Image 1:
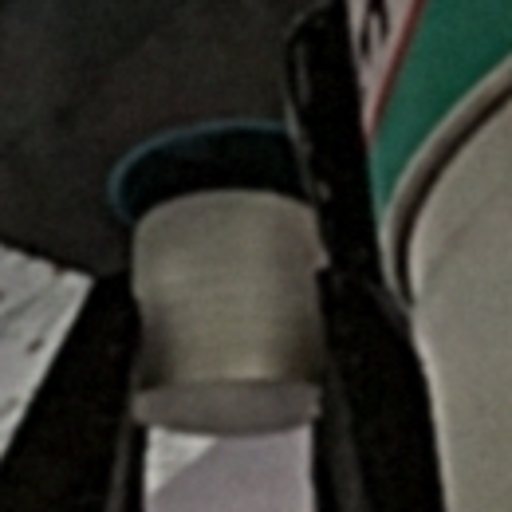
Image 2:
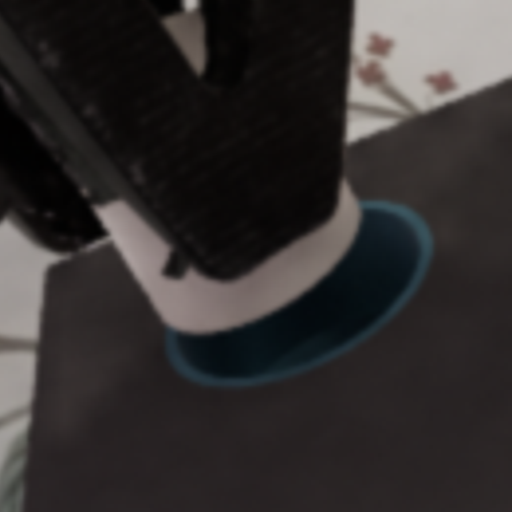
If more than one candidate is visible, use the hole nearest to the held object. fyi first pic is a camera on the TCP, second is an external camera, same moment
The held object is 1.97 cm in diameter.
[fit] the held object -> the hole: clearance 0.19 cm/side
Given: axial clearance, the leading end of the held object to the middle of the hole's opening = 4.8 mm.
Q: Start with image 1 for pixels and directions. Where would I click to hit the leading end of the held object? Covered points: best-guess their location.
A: [230, 236]
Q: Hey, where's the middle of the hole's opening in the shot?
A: [228, 190]
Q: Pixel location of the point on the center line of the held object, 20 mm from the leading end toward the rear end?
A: [233, 408]
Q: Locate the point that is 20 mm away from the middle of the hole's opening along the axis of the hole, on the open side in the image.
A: [244, 355]
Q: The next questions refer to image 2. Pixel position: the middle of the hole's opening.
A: [296, 290]
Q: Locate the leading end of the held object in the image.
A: [259, 259]
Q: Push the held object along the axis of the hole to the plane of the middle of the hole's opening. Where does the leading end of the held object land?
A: [281, 302]
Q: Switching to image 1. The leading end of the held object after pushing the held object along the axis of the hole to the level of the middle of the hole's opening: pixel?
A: [226, 199]
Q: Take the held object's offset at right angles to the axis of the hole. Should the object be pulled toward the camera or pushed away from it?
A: pulled
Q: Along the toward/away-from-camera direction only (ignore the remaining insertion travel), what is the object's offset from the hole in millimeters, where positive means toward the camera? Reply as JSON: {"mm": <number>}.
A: {"mm": -2}
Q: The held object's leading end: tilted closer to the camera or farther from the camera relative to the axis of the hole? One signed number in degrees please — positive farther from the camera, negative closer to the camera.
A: -1
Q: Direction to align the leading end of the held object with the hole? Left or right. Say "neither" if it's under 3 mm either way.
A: neither
